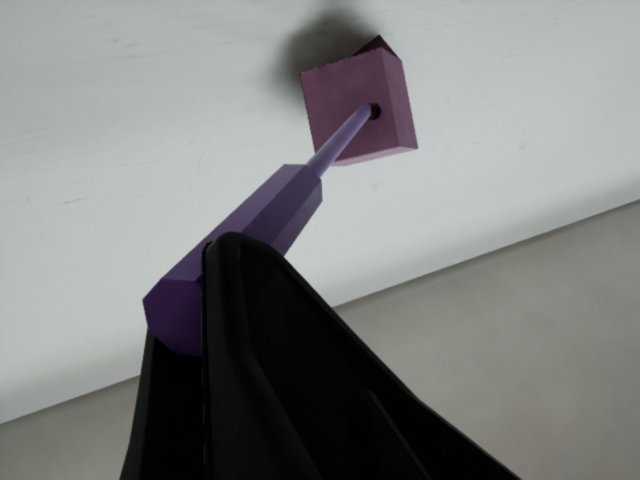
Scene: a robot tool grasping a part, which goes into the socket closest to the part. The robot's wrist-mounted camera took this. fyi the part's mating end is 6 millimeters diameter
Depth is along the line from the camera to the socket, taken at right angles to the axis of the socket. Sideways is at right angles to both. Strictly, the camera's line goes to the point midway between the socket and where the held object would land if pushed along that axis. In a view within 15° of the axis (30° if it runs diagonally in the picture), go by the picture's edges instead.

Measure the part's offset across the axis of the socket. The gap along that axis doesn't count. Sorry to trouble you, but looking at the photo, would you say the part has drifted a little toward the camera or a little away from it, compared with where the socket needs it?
away
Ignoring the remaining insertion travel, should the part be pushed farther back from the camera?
No.
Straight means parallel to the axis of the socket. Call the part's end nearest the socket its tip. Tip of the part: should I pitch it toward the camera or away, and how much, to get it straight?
Toward, 14°
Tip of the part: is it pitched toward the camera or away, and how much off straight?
Away, 14°
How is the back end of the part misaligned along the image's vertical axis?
Tilted down
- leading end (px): (368, 106)
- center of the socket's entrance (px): (372, 111)
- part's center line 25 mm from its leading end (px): (359, 117)
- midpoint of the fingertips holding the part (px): (259, 291)
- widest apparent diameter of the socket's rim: 18 px
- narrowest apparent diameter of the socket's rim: 17 px
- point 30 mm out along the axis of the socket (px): (350, 104)
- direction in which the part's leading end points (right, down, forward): [0.24, -0.40, 0.89]
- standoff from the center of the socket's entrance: 3 mm
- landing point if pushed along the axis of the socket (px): (371, 107)
